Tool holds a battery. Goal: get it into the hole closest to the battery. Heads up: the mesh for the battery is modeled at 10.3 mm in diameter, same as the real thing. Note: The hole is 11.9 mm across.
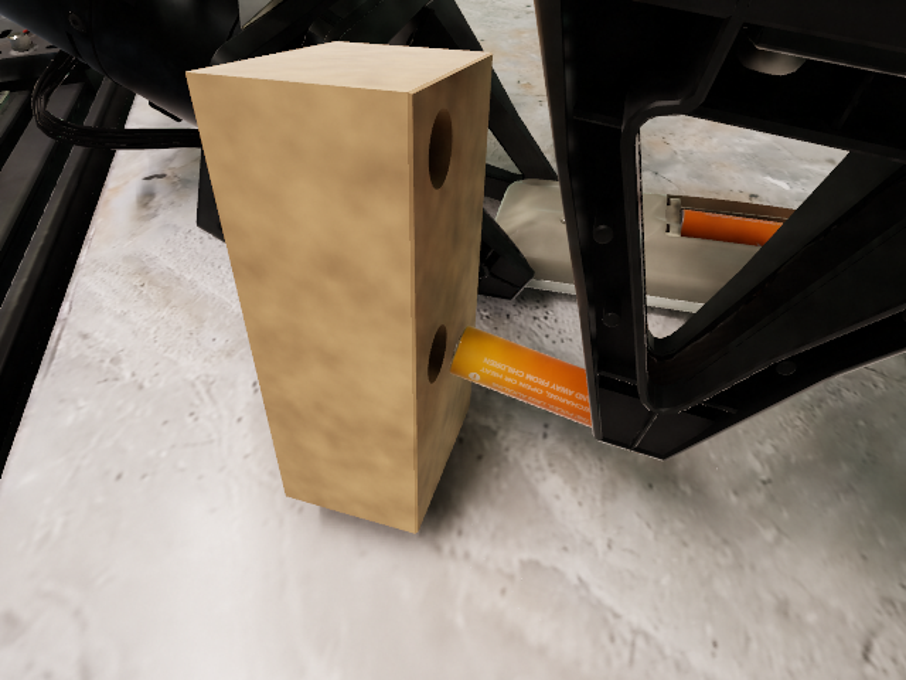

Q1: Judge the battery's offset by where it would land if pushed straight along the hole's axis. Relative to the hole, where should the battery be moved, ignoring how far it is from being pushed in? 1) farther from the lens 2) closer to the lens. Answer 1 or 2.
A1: 2

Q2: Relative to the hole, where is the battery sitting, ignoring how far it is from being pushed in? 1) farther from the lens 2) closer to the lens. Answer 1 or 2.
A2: 1

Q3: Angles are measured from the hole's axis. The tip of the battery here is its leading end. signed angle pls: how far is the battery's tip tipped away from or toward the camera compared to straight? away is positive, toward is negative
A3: -9°

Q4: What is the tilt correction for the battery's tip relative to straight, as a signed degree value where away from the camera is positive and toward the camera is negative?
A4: +9°

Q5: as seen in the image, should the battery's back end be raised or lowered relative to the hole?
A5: it should be raised.

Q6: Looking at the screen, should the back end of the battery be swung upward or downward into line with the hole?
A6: upward

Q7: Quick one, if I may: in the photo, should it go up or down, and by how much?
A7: Down, 1.9 mm
